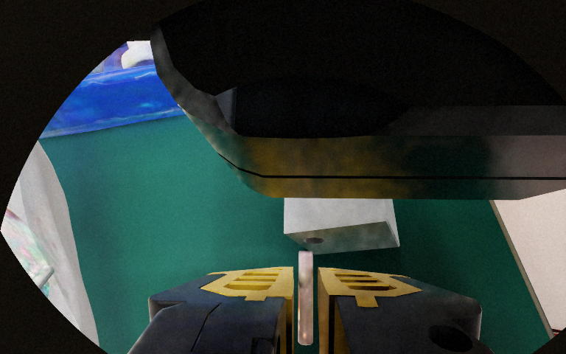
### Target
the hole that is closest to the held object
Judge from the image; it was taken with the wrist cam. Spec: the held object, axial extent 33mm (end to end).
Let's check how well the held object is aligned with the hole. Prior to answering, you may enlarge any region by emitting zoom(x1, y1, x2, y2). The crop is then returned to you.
zoom(230, 200, 370, 340)
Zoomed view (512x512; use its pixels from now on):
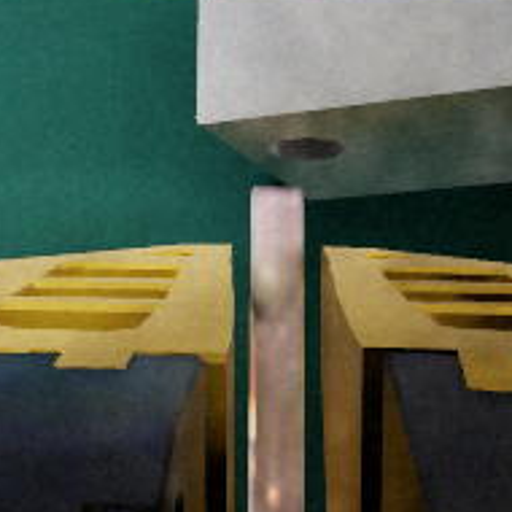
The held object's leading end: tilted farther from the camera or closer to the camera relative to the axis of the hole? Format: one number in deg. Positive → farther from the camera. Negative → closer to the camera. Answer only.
-15
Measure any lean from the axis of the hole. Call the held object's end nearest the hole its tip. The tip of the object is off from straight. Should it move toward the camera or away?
away
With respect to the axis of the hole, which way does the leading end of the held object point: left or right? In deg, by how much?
1° right
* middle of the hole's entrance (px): (306, 149)
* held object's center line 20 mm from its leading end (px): (276, 385)
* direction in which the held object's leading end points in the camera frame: [0.02, -0.97, 0.23]
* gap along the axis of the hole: 4.9 mm
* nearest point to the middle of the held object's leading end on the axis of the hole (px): (307, 193)
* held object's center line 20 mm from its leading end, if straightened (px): (279, 387)
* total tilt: 15°
